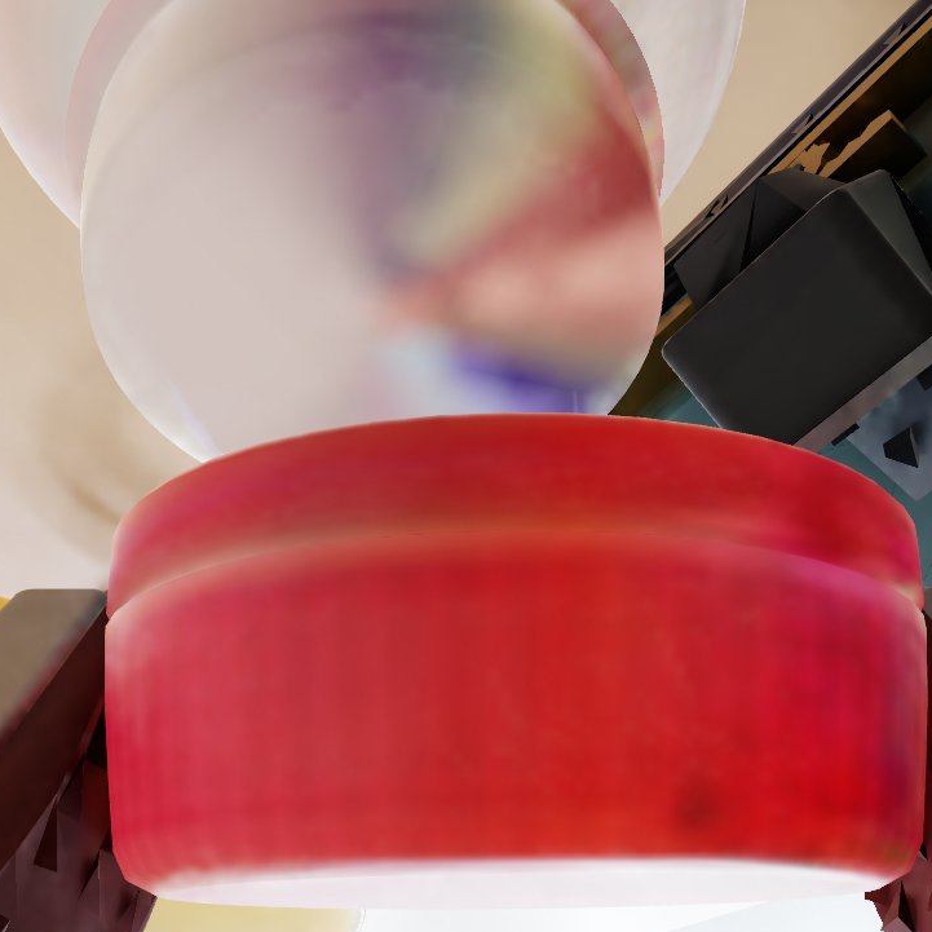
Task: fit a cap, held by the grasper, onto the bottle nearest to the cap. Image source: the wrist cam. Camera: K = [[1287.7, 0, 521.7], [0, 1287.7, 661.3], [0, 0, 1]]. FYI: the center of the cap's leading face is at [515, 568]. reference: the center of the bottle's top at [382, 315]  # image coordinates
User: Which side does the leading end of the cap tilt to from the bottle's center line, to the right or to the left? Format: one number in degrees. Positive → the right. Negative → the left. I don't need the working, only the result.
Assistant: 6

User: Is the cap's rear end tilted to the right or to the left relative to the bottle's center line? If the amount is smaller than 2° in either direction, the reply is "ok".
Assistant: Left

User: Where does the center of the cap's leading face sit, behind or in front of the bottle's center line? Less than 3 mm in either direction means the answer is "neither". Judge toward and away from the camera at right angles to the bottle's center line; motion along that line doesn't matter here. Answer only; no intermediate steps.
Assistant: neither

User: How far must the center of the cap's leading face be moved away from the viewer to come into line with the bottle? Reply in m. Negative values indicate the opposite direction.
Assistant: -0.0003

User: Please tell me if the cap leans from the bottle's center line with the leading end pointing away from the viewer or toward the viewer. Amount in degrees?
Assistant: Toward, 22°

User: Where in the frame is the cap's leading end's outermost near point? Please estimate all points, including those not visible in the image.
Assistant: [500, 407]

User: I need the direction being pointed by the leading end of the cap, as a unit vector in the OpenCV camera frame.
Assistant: [-0.01, -0.97, 0.23]

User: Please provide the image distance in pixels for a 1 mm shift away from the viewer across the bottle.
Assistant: 12.9

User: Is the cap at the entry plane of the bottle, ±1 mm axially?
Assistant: No

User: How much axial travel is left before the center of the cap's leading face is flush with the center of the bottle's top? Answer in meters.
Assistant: 0.0210 m

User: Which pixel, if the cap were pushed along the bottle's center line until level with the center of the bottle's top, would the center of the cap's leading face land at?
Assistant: [480, 310]

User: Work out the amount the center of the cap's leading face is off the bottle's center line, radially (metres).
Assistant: 0.0061 m
